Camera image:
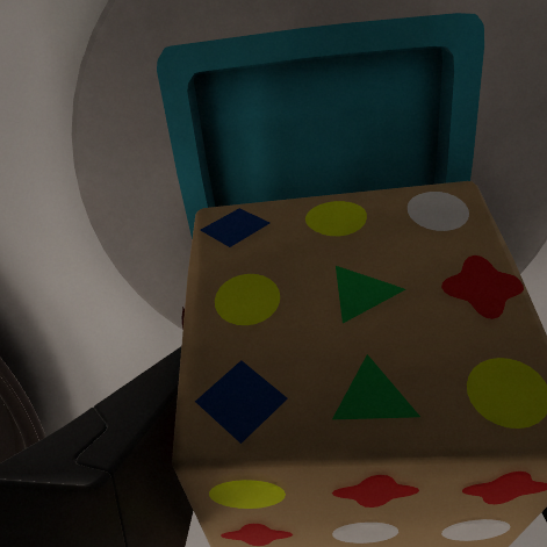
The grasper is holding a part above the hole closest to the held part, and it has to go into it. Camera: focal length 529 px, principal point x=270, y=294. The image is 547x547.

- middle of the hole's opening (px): x=324, y=185
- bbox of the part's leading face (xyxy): [195, 176, 475, 358]
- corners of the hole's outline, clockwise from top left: x=179, y=74, x=456, y=38, x=439, y=274, x=225, y=294
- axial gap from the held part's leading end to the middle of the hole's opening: 17 mm
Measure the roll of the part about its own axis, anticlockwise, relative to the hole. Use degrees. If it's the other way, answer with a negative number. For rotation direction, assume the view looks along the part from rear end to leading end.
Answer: 0
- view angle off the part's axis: 48°
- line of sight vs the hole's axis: 24°
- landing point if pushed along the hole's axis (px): x=330, y=248
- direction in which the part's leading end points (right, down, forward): [-0.01, -0.75, 0.66]
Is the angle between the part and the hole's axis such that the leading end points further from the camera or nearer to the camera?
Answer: nearer
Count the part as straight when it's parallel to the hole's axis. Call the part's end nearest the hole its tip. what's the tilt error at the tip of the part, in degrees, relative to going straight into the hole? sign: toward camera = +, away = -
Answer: +13°
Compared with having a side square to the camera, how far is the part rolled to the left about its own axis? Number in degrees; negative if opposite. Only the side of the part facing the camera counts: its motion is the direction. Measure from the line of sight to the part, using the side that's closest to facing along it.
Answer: -3
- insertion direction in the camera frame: [0.02, -0.58, 0.81]
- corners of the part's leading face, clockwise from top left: x=195, y=204, x=475, y=176, x=441, y=343, x=240, y=358
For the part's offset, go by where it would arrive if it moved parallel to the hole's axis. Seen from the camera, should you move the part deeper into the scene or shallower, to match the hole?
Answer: Shallower
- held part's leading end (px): x=336, y=284
